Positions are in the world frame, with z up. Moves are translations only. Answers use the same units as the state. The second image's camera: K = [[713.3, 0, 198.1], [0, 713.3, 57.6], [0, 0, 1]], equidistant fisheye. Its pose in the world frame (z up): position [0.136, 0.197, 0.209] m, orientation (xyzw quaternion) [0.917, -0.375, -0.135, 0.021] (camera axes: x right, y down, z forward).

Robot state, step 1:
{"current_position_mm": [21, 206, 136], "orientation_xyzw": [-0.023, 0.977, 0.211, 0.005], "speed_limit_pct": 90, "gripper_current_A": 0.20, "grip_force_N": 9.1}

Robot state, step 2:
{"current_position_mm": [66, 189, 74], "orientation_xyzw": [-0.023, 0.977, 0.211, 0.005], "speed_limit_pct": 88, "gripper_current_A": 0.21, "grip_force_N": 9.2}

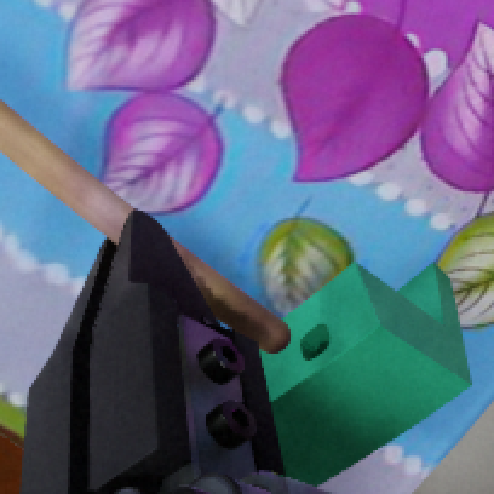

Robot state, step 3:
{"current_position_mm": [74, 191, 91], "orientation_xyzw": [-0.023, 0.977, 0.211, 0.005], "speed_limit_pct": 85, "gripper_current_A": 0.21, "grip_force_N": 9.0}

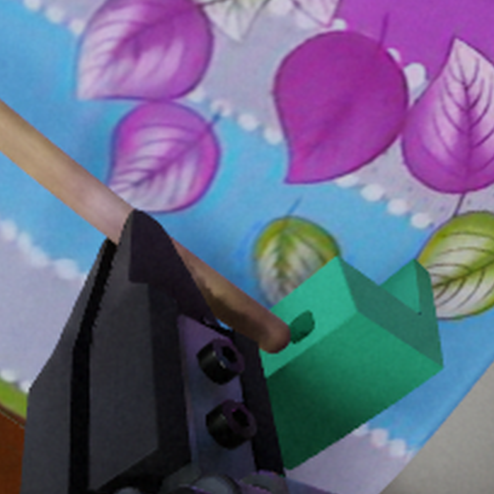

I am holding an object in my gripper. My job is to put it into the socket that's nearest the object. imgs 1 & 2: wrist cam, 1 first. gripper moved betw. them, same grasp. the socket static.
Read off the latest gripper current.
0.21 A
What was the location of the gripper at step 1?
[21, 206, 136]
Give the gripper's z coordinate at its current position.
91 mm
